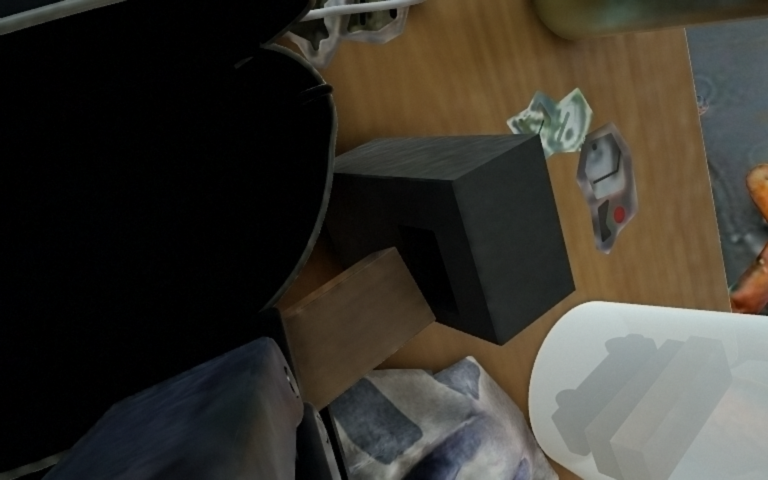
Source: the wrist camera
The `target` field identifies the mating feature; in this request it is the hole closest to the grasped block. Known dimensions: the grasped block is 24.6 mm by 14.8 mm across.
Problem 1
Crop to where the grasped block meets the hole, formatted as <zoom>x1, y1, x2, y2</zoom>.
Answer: <zoom>260, 150, 520, 410</zoom>
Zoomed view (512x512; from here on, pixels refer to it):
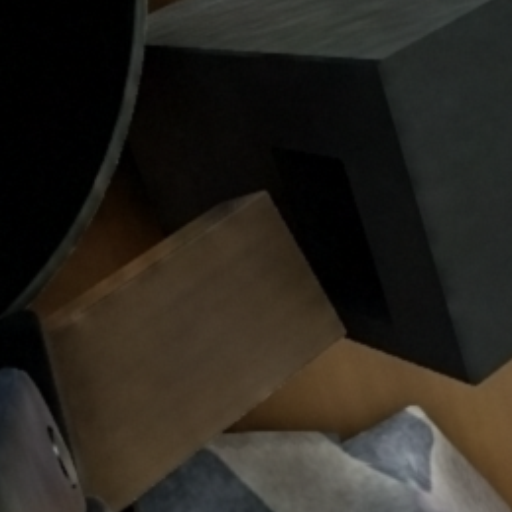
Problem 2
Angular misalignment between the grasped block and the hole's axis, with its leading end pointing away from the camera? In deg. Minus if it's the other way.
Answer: 1
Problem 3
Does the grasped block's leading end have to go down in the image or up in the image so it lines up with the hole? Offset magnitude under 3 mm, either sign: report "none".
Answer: none
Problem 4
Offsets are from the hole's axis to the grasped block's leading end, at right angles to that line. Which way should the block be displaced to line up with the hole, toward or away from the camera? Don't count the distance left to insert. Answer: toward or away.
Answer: toward
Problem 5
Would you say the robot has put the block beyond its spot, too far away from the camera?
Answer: Yes
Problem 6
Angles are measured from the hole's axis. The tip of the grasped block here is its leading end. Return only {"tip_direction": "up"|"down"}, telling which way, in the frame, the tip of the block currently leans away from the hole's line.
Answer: {"tip_direction": "up"}
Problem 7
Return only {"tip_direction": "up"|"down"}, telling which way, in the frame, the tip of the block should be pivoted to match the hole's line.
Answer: {"tip_direction": "down"}
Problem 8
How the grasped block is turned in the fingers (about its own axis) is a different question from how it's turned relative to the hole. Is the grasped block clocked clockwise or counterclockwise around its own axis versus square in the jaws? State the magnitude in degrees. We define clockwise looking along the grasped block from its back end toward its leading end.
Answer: counterclockwise, 27 deg
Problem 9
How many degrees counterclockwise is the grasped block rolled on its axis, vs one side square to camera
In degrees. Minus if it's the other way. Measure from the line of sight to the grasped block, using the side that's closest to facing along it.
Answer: -13
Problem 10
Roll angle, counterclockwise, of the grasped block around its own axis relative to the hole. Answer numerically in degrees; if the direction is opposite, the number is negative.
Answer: 16
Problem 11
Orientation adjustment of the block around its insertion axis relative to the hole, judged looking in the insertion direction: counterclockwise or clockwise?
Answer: clockwise
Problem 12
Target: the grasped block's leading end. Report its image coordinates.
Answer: (283, 265)
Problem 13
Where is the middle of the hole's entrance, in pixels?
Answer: (331, 234)
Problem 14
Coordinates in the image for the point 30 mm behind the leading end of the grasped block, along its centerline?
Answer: (126, 378)
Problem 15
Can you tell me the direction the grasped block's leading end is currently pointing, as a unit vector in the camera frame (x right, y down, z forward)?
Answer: [0.74, -0.48, 0.47]
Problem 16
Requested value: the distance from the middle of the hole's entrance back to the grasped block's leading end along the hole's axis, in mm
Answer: 7 mm
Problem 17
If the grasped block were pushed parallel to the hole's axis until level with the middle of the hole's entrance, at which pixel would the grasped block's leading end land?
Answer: (318, 243)
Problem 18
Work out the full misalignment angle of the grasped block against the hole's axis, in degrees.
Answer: 3 deg
